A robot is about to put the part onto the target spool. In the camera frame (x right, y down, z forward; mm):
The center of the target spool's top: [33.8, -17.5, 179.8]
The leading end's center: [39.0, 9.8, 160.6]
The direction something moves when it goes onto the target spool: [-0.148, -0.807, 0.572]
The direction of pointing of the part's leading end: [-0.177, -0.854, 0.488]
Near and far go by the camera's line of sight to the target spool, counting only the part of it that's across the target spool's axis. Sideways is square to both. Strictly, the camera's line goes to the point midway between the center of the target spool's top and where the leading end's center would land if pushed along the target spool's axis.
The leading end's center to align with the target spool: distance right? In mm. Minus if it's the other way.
-0.1
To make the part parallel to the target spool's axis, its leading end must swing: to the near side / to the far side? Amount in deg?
6° to the far side
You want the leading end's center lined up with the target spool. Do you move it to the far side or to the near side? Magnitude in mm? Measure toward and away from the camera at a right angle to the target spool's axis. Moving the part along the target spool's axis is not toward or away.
0.2 mm to the near side
